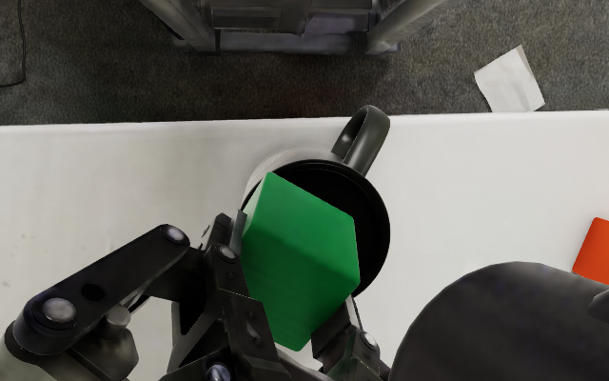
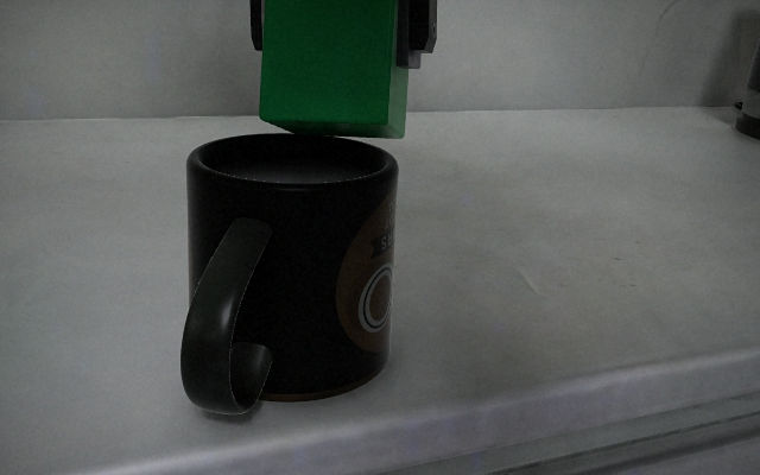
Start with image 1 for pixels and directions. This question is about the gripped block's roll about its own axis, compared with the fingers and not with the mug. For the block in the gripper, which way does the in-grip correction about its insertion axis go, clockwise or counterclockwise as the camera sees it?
clockwise

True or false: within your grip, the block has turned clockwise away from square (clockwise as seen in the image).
False

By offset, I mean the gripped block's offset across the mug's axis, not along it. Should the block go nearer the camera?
No

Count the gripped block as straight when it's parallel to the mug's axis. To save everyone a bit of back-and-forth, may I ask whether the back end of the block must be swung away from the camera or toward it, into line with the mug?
Toward

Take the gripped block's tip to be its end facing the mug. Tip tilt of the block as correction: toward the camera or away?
As correction, the tip should be tilted 16° away from the camera.

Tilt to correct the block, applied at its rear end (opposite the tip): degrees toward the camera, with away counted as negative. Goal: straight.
16°

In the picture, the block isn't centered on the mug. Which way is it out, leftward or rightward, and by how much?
Leftward, 13 mm

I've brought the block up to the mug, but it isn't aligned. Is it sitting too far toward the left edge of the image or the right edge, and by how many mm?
The left edge, 13 mm

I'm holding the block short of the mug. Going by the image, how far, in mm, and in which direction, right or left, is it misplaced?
13 mm, left

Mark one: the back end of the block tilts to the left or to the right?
left
